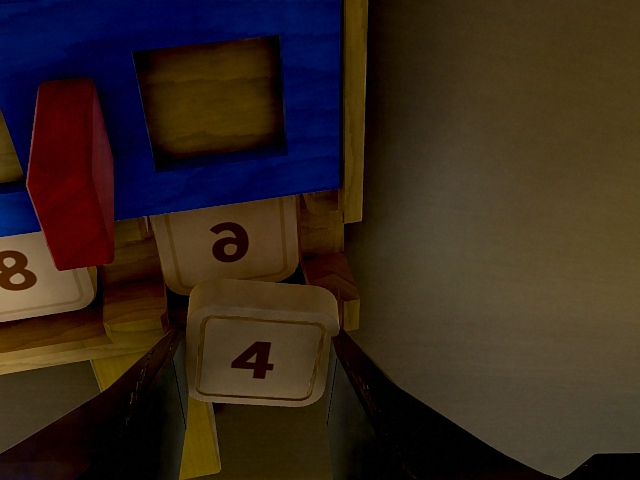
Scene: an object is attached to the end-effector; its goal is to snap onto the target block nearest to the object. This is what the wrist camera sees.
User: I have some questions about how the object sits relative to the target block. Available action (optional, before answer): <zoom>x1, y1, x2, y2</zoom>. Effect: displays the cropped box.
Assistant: <zoom>50, 30, 410, 390</zoom>
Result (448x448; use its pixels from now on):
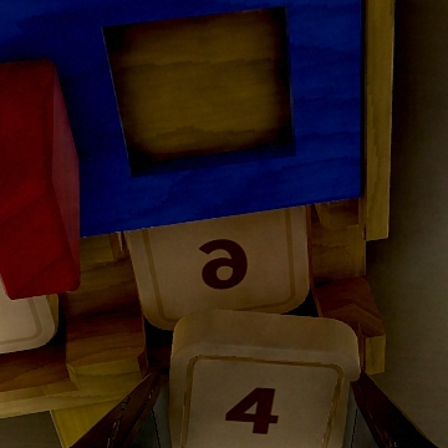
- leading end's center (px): (260, 375)
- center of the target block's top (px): (222, 264)
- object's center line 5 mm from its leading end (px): (260, 398)
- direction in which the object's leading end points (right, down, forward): [-0.05, -0.65, 0.76]
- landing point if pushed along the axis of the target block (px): (247, 310)

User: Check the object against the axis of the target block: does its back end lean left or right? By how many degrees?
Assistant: 9 degrees left

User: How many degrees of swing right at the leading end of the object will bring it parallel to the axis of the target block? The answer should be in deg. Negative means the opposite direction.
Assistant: -9

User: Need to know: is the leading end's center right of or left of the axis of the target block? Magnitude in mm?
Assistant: 2.7 mm right

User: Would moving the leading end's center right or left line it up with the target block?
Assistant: left

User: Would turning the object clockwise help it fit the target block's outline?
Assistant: No.

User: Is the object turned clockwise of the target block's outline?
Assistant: Yes.

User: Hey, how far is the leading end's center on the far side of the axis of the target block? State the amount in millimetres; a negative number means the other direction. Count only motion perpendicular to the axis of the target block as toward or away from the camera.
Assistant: 11.6

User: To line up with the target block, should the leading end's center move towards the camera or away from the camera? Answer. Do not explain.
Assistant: towards

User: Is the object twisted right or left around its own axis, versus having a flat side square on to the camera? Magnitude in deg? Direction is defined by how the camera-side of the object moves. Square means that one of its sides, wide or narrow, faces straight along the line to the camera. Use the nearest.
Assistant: 6 degrees right

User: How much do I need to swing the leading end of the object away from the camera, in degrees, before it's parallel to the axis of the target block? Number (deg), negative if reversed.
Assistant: -2
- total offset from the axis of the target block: 11.9 mm
